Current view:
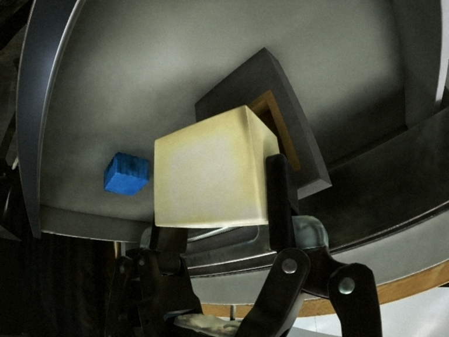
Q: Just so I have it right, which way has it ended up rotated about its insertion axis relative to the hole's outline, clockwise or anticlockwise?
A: Clockwise

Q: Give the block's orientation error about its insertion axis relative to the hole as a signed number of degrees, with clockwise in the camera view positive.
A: 9.6°

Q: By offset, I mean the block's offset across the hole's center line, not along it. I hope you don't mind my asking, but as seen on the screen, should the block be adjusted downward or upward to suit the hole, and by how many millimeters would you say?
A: Upward, 20.7 mm

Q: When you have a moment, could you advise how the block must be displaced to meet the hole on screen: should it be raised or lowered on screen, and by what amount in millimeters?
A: Raised, 20.7 mm

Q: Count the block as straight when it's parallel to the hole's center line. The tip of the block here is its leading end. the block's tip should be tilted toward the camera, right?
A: yes

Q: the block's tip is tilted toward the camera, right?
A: no

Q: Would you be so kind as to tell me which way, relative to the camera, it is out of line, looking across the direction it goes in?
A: Toward the camera

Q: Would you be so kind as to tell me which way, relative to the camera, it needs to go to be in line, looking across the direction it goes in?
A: Away from the camera

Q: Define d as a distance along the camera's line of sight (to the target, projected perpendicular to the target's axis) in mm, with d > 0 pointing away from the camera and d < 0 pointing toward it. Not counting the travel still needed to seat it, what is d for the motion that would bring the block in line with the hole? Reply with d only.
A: 16.2
